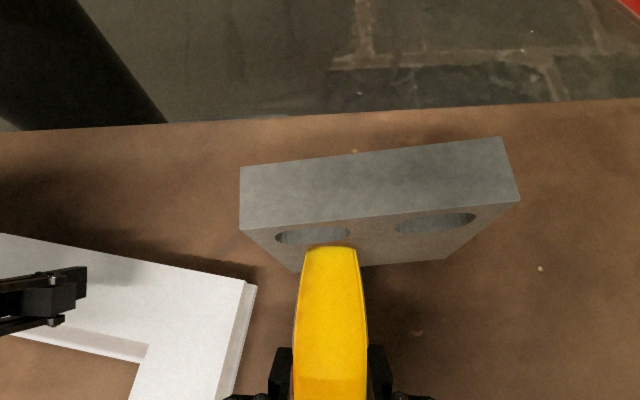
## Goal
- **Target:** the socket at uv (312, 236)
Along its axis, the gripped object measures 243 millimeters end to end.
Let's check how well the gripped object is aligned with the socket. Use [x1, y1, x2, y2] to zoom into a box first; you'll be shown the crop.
[170, 110, 460, 400]
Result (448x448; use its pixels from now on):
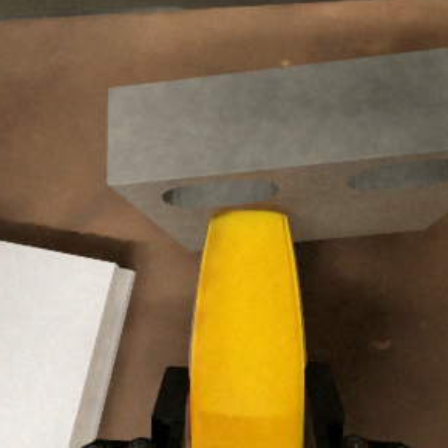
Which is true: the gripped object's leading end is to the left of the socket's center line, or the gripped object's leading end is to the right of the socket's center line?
right
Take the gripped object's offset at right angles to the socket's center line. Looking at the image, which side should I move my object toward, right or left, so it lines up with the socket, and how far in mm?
Left, 8 mm
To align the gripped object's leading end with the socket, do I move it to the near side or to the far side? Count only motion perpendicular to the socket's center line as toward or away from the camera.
near side
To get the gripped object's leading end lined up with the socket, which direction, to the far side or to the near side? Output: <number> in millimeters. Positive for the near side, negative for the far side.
20
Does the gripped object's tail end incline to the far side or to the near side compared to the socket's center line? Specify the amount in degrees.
6° to the near side
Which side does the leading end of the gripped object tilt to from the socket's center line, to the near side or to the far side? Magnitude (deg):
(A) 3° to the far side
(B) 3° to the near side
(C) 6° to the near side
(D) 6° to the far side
D
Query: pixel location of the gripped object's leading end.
x=248, y=212
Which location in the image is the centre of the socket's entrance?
x=220, y=195
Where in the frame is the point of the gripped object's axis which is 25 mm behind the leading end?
x=248, y=293
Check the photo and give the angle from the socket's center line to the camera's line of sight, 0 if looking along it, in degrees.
75
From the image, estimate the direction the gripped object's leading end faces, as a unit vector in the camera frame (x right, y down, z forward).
[0.02, -0.89, 0.46]
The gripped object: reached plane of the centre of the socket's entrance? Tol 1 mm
yes
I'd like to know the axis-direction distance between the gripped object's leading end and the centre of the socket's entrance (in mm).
1
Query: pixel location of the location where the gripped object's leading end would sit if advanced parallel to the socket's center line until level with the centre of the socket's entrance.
x=248, y=209
